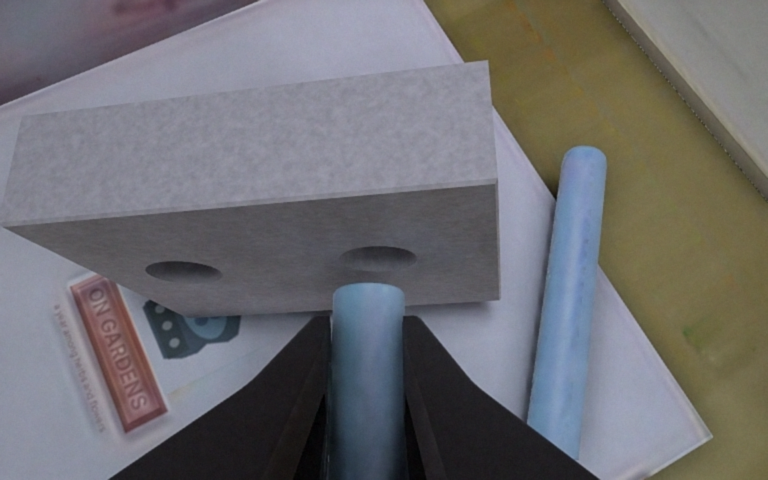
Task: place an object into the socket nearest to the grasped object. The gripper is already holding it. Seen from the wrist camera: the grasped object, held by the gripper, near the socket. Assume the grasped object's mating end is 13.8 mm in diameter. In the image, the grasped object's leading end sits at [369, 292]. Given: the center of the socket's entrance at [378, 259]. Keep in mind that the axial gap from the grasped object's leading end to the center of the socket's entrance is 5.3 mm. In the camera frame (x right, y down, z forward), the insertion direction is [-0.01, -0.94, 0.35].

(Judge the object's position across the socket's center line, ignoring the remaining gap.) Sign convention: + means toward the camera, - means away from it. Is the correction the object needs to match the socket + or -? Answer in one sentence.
The correction is +.
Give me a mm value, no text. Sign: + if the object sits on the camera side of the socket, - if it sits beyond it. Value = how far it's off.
-4.2
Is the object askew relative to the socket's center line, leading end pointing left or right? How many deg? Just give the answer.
right, 1°
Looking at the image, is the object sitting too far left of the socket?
Yes
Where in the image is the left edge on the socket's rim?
[338, 259]
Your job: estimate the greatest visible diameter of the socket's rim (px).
78 px
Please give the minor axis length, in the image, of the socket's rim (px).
25 px
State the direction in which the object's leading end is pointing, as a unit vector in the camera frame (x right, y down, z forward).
[0.00, -0.93, 0.36]
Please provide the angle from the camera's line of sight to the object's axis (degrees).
74°
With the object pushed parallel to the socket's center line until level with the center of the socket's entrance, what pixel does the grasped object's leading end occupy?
[368, 266]
